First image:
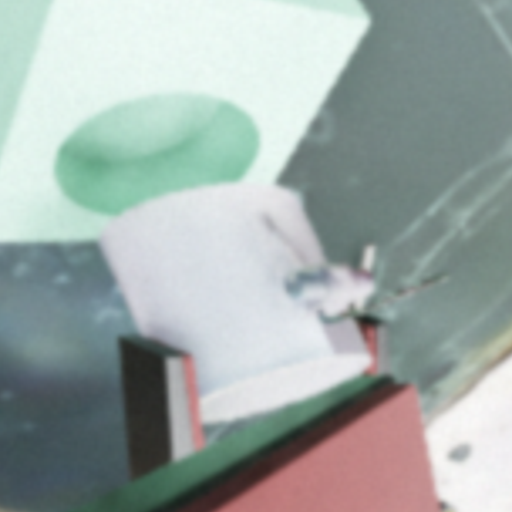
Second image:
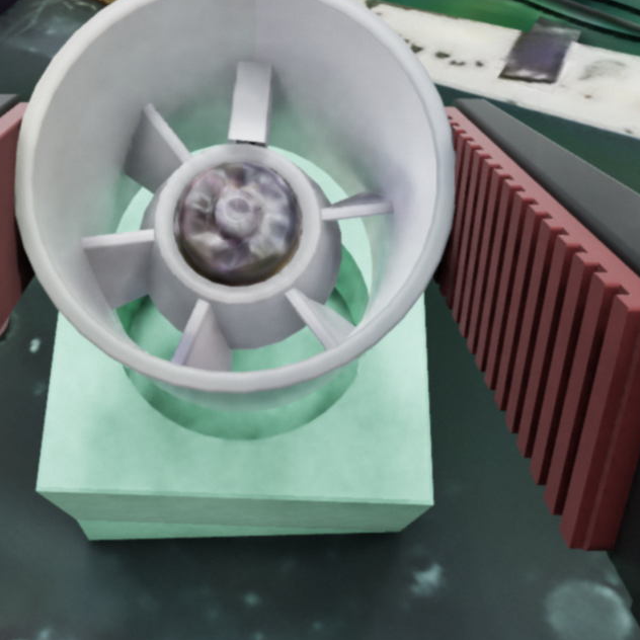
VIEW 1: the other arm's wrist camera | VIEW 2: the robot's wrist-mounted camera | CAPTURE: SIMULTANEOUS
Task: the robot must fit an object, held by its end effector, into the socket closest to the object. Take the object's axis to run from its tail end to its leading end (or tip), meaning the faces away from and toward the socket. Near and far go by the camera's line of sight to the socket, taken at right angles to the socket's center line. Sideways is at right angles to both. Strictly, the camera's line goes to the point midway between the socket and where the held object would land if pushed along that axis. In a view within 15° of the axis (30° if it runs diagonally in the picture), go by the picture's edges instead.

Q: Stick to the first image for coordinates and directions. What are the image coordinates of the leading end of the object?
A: (203, 222)
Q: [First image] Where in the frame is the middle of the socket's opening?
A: (163, 158)
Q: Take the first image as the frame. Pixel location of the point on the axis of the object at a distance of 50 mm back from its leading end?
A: (274, 374)
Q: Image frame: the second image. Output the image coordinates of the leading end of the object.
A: (240, 268)
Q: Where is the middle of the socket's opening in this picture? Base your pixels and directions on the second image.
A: (241, 313)
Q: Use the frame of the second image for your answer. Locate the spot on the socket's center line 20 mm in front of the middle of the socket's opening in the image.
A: (240, 274)
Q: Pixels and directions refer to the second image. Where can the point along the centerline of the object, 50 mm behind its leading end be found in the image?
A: (235, 183)
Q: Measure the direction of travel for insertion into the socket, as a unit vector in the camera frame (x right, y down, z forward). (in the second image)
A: [0.01, 0.36, 0.93]
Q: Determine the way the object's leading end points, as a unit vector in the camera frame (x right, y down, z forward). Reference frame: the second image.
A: [0.01, 0.14, 0.99]
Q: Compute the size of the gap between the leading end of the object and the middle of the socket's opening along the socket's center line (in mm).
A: 23.3 mm
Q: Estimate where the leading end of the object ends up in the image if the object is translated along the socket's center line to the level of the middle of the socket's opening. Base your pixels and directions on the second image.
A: (242, 314)
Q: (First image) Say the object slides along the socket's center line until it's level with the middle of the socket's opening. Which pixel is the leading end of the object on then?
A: (164, 159)
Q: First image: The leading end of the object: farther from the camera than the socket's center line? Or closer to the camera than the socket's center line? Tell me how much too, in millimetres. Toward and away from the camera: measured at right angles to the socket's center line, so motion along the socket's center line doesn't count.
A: Farther, 0.3 mm
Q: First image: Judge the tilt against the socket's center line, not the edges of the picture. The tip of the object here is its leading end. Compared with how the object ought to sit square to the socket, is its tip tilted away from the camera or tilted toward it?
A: Toward it
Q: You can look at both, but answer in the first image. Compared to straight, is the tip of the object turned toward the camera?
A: Yes
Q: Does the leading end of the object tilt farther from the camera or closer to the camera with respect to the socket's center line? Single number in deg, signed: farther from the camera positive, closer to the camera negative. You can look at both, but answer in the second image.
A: 13
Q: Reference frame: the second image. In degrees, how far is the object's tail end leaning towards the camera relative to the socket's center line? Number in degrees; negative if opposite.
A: 13
